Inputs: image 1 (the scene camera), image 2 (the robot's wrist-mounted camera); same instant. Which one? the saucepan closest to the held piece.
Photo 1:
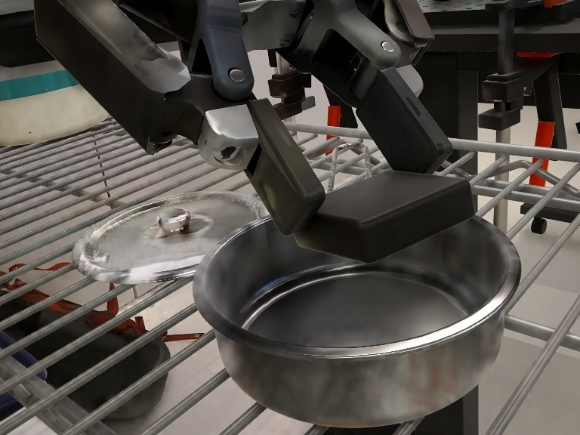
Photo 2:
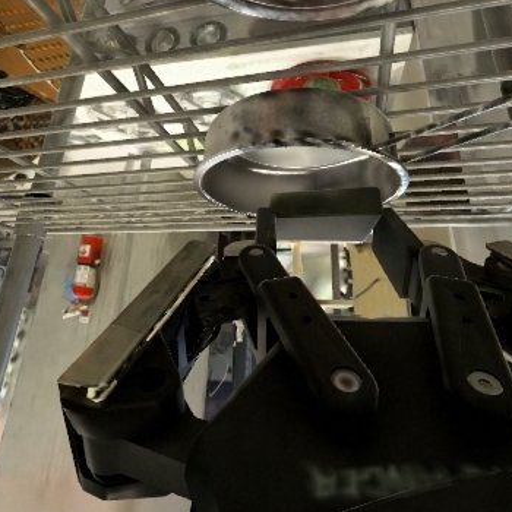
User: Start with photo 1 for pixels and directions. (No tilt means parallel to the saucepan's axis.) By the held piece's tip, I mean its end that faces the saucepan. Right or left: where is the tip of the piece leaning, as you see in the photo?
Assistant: right
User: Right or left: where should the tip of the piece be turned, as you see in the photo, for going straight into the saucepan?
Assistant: left
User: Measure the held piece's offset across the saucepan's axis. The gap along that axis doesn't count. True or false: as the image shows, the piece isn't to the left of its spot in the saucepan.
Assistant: True
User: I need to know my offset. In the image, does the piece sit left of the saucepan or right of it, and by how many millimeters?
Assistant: Right of it, 11.7 mm
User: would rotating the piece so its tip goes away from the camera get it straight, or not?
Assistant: yes
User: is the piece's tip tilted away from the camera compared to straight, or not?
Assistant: no
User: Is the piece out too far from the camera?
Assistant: Yes
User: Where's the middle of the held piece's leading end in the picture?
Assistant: (386, 233)
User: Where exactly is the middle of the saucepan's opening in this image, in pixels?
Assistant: (350, 256)
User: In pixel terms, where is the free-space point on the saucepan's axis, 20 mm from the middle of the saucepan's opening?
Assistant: (344, 197)
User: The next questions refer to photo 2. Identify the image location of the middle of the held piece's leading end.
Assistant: (323, 202)
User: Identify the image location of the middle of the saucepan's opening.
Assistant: (297, 191)
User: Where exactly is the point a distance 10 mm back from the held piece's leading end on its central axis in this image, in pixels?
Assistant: (325, 222)
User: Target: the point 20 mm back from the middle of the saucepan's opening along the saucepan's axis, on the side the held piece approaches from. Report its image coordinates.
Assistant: (297, 232)
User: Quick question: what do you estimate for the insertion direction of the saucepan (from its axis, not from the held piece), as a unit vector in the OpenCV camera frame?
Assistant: [0.05, -0.92, 0.39]
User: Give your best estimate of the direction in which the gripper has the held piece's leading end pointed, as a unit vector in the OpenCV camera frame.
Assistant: [0.01, -0.87, 0.48]
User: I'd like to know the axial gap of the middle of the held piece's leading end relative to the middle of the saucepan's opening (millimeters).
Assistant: 4.1 mm
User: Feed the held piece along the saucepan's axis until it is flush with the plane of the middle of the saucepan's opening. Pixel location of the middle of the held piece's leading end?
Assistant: (322, 194)
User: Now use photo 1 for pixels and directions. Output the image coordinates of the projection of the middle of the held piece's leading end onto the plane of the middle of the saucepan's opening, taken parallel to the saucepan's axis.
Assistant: (386, 245)
